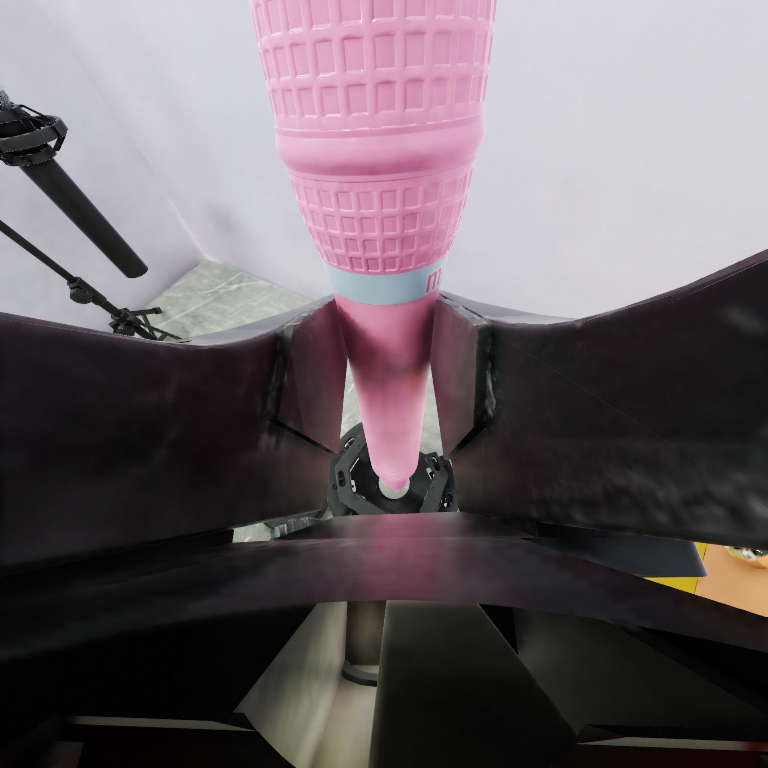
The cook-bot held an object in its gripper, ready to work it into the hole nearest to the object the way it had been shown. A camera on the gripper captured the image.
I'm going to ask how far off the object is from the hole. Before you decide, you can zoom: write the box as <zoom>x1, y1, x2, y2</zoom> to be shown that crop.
<zoom>340, 440, 440, 540</zoom>
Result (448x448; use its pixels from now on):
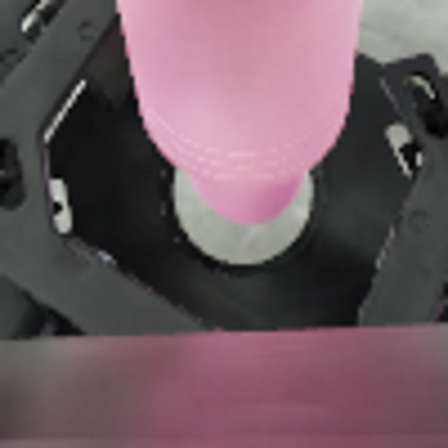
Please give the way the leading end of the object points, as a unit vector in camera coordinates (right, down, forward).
[0.05, 0.66, 0.75]
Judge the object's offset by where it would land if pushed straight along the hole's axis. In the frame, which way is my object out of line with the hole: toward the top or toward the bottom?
bottom
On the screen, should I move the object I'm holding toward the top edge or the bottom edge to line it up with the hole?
top
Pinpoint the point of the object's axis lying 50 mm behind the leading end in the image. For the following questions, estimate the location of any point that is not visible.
[241, 42]
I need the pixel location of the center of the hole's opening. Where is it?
[240, 187]
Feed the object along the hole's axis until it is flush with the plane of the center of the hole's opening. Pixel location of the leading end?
[250, 201]
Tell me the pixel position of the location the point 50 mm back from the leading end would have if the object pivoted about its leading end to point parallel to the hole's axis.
[242, 126]
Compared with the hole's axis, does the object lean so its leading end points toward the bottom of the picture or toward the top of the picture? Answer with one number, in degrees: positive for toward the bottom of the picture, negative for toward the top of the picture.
13.8
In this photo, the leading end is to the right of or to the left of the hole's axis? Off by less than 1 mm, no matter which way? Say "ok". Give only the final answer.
Right
